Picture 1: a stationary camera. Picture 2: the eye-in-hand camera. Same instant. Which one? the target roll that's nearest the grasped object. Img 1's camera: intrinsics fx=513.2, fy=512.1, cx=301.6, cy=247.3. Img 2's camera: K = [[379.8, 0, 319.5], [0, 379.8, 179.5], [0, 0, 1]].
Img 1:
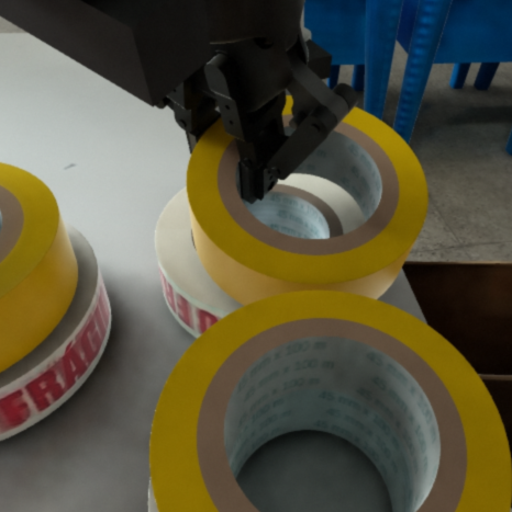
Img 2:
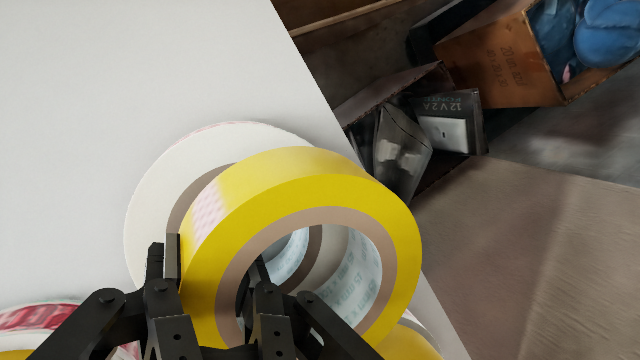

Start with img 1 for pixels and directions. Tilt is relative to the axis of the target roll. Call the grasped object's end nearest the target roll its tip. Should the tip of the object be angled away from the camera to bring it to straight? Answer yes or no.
no
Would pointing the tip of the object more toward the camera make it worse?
No
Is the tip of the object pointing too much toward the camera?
No
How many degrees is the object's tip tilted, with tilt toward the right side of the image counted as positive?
-2°
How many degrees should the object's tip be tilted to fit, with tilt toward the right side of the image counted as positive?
2°
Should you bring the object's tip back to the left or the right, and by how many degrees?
The right, 2°
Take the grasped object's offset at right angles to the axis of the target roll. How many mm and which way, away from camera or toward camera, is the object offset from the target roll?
10.6 mm toward the camera.
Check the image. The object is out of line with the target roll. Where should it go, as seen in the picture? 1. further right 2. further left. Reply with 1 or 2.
2
